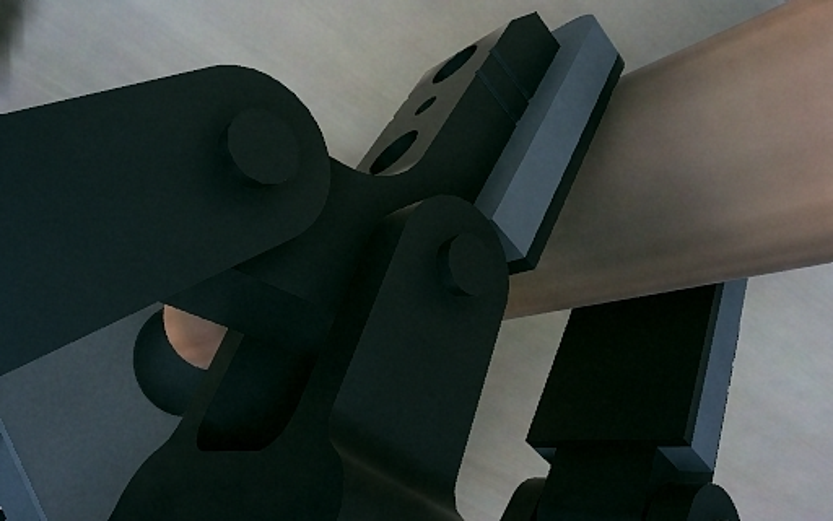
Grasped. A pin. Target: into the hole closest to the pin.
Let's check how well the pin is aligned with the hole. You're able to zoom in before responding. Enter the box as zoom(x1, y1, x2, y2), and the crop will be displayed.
zoom(50, 160, 360, 470)
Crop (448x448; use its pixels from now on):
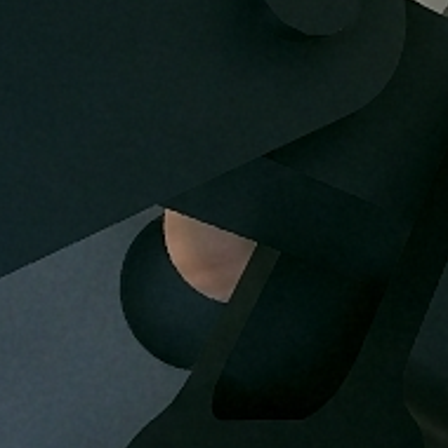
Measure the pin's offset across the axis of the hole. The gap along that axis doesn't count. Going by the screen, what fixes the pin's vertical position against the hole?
Bring it lower
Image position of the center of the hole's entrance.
(200,286)
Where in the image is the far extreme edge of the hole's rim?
(270,266)
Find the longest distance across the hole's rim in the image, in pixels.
164 px
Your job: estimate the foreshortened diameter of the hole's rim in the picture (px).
153 px
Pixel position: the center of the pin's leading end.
(235,228)
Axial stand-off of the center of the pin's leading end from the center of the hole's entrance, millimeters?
14 mm
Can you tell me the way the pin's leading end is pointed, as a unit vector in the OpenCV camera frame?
[-0.64, 0.19, 0.74]
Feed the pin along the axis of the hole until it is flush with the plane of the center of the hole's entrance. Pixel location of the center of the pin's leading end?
(196,240)
